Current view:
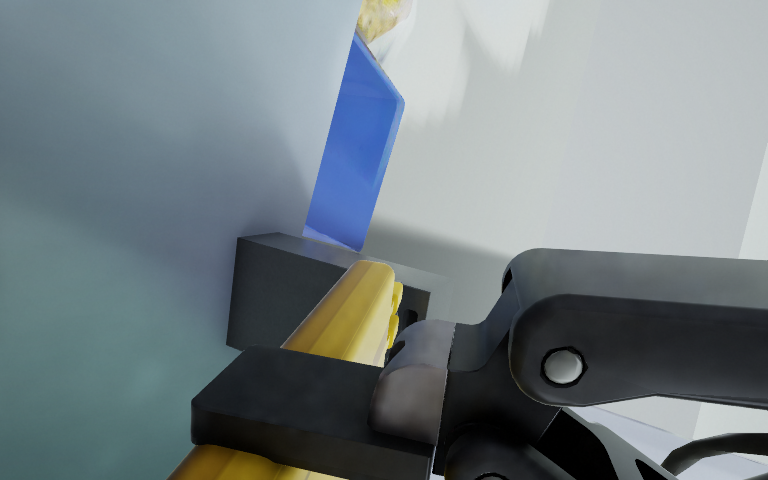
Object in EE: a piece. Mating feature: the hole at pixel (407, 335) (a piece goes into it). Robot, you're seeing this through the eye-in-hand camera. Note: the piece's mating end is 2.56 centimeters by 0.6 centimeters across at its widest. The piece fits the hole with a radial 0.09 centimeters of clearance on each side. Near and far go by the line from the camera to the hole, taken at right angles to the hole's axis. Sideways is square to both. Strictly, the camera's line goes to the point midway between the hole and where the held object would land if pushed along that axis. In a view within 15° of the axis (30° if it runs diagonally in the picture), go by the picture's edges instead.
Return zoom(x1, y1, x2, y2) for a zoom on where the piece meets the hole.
zoom(220, 200, 440, 420)
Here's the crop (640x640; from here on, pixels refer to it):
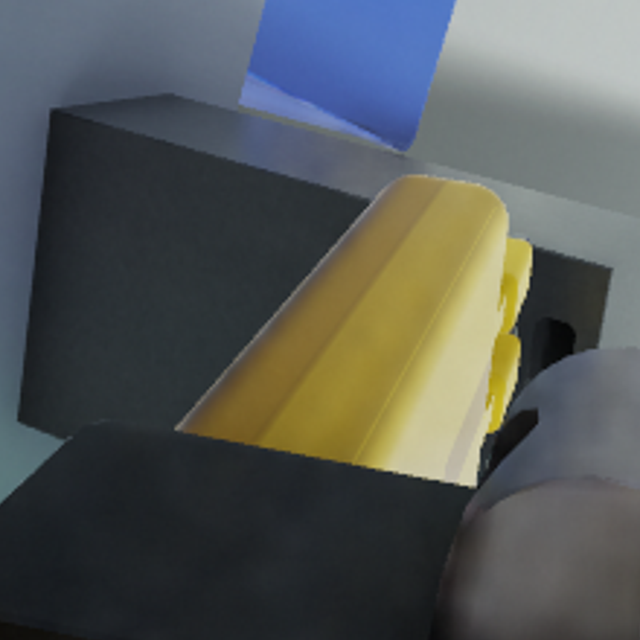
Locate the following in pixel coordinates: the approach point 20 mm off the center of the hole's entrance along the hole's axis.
(495, 427)
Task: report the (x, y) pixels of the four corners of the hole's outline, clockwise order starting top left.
(536, 313), (577, 326), (551, 474), (511, 460)
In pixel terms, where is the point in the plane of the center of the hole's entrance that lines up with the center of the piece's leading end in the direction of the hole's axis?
(541, 284)
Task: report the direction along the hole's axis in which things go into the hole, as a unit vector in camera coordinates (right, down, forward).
[0.44, -0.09, 0.90]
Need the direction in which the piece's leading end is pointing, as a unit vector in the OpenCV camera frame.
[0.17, -0.21, 0.96]
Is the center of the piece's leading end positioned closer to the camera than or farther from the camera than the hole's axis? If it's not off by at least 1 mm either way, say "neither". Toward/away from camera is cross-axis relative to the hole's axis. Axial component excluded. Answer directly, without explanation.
closer
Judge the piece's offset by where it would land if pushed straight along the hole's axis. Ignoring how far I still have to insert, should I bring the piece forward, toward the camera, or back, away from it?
I should bring it back.
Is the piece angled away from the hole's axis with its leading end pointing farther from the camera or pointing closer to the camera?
farther
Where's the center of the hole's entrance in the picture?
(544, 394)
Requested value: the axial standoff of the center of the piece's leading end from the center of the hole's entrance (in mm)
11.5 mm
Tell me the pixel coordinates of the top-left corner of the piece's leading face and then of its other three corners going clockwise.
(515, 232), (529, 234), (513, 362), (499, 360)
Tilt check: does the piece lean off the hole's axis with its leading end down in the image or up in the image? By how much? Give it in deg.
up, 14.3°
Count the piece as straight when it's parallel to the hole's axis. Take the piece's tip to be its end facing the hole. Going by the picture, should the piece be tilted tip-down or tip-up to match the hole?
tip-down
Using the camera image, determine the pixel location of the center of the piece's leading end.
(514, 298)
